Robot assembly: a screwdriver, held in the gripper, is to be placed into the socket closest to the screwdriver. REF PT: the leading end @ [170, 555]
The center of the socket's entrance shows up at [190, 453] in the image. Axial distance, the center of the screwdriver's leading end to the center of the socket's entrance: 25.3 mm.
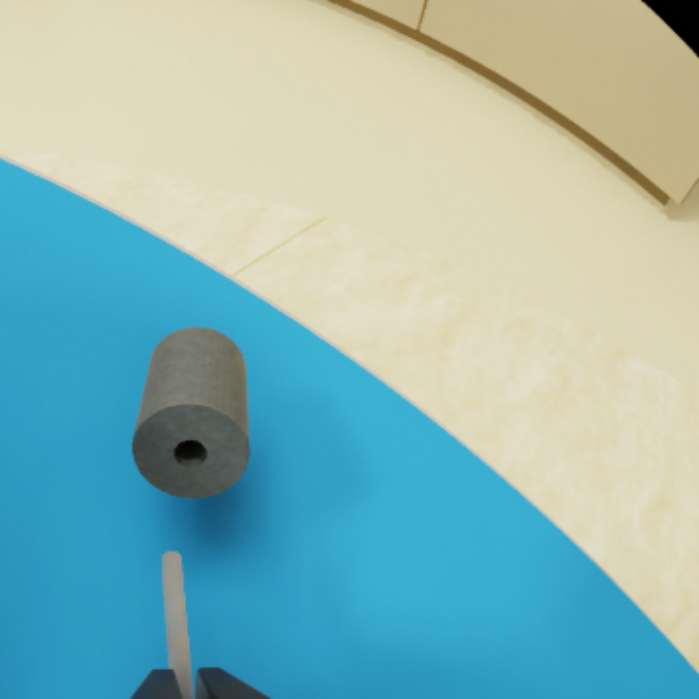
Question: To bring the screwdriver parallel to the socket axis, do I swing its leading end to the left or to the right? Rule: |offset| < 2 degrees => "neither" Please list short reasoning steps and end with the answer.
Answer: Leading end at [170, 555]
20 mm back along its center line: [177, 640]
If it were straight, that would be at [162, 629]
The difference has a component of 16.5 px to the right
At about 5.23 px/mm, that's 16.5 / 5.23 = 3.2 mm
Its tail end leans asin(3.2 / 20) = 9° that way, so its leading end points to the left
Answer: right

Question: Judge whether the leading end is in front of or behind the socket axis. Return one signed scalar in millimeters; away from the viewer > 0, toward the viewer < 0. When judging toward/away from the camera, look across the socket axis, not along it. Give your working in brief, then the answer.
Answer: Leading end at [170, 555], socket at [190, 453]
Gap along the axis ≈ 25.3 mm
Pushed straight in, it lands at [178, 481]
Its miss has a component of 28.5 px away from the viewer
Scale that way ≈ 3.39 px/mm
Offset = 28.5 / 3.39 = 8.4 mm
Answer: 8.4

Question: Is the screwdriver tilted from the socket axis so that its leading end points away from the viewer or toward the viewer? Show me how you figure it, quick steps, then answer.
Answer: Leading end at [170, 555]
20 mm back along its center line: [177, 640]
If it were straight, that would be at [162, 629]
The difference has a component of 11.1 px away from the viewer
At about 3.21 px/mm, that's 11.1 / 3.21 = 3.5 mm
Its tail end leans asin(3.5 / 20) = 10° that way, so its leading end points toward the viewer
Answer: toward

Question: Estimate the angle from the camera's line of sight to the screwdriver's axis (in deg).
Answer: 55 degrees
